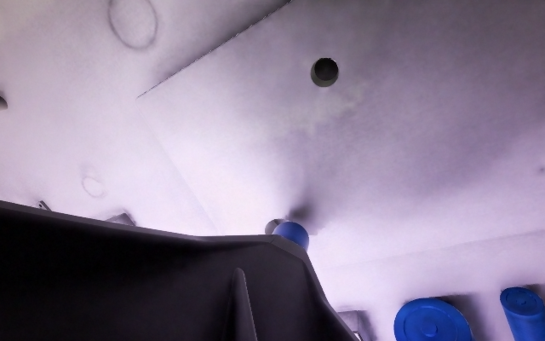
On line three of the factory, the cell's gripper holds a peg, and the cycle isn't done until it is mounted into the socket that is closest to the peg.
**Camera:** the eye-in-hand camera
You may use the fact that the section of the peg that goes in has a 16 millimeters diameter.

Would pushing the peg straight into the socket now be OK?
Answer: No. Swing the peg's tail end 4° right and 16° away from the camera, pivoting on its leading end. Move the peg 4.2 mm left and 5.4 mm away from the camera. Then slide it straight in.
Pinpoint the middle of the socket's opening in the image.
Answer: (282, 233)
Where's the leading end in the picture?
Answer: (290, 238)
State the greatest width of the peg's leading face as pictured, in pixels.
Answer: 38 px
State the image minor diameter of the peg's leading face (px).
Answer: 34 px
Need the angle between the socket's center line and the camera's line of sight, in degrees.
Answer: 42°
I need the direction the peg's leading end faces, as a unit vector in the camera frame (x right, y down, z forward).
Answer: [0.24, -0.18, 0.95]
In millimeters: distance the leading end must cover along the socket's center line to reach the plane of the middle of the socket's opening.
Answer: 7.6 mm
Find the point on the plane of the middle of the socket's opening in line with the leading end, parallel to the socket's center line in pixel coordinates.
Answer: (293, 227)
